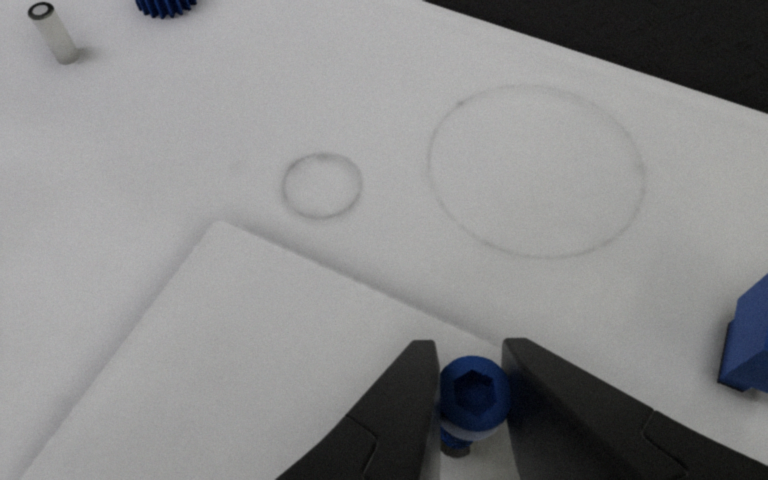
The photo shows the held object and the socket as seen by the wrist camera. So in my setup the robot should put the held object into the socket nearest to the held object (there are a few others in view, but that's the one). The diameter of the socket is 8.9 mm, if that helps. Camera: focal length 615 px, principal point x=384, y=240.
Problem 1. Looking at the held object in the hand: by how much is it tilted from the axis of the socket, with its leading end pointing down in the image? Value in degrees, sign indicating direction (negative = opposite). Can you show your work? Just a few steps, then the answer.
Leading end at x=456, y=428
20 mm back along its center line: x=468, y=403
If it were straight, that would be at x=467, y=401
The difference has a component of 1.9 px down in the image
At about 5.67 px/mm, that's 1.9 / 5.67 = 0.3 mm
Its rear end leans asin(0.3 / 20) = 1° that way, so its leading end points up in the image
So: -1
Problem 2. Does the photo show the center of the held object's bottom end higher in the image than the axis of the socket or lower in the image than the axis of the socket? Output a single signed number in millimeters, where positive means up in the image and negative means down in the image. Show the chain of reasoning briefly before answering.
Leading end at x=456, y=428, socket at x=456, y=434
Gap along the axis ≈ 2.8 mm
Pushed straight in, it lands at x=455, y=431
Its miss has a component of 3.5 px up in the image
Scale that way ≈ 4.92 px/mm
Offset = 3.5 / 4.92 = 0.7 mm
So: +0.7
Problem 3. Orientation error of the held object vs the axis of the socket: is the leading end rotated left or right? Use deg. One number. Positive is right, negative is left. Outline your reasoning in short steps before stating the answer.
Leading end at x=456, y=428
20 mm back along its center line: x=468, y=403
If it were straight, that would be at x=467, y=401
The difference has a component of 1.6 px right
At about 5.67 px/mm, that's 1.6 / 5.67 = 0.3 mm
Its rear end leans asin(0.3 / 20) = 1° that way, so its leading end points left
So: -1
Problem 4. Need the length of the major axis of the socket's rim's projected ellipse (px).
45 px
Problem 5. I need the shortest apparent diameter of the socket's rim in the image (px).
42 px
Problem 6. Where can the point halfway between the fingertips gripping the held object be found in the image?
x=463, y=367
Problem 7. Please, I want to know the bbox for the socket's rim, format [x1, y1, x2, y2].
[434, 413, 477, 457]
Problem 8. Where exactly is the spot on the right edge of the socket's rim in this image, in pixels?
x=477, y=434
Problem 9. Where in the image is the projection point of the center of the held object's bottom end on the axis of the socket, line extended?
x=457, y=431
